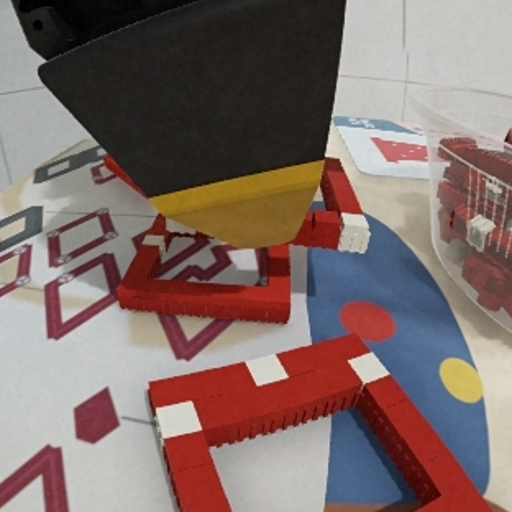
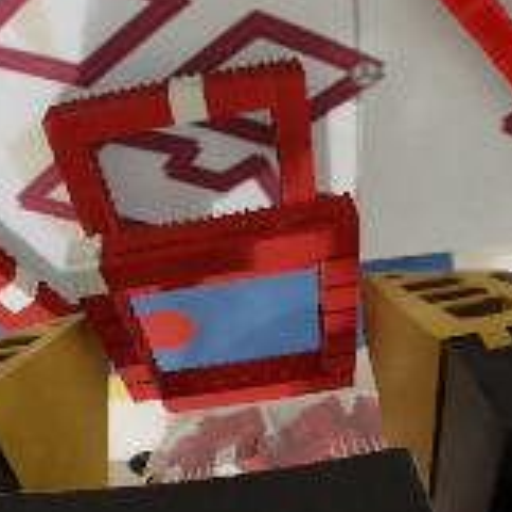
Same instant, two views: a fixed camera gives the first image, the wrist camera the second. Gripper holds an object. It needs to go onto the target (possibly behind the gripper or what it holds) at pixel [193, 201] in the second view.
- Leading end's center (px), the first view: (267, 199)
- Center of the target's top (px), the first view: (213, 248)
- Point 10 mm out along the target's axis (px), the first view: (212, 223)
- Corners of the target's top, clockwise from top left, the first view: (158, 210), (288, 216), (291, 303), (115, 289)
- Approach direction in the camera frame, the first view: [0.10, 0.85, 0.52]
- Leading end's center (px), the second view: (228, 311)
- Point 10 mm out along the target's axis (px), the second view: (193, 229)
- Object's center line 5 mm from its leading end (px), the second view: (229, 329)
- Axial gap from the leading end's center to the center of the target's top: 18.1 mm
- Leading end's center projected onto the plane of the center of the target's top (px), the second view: (224, 257)
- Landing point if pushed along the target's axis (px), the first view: (265, 245)

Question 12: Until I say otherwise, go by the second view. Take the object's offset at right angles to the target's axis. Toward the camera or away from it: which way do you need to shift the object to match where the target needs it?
Toward

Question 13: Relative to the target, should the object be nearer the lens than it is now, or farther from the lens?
Nearer

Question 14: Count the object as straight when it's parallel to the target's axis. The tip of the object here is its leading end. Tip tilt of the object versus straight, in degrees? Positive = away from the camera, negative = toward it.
-3°

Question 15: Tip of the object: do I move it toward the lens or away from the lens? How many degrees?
Away from the lens, 3°

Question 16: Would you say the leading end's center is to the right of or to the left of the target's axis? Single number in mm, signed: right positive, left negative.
6.8

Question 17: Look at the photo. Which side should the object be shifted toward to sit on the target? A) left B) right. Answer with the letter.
A

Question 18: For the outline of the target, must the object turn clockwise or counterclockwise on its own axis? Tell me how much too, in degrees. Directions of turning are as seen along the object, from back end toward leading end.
1 deg counterclockwise

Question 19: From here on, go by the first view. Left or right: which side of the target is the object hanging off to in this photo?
right

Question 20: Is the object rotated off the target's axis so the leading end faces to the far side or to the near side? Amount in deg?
1 deg to the far side

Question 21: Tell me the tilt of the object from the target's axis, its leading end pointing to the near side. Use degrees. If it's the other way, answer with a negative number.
-1
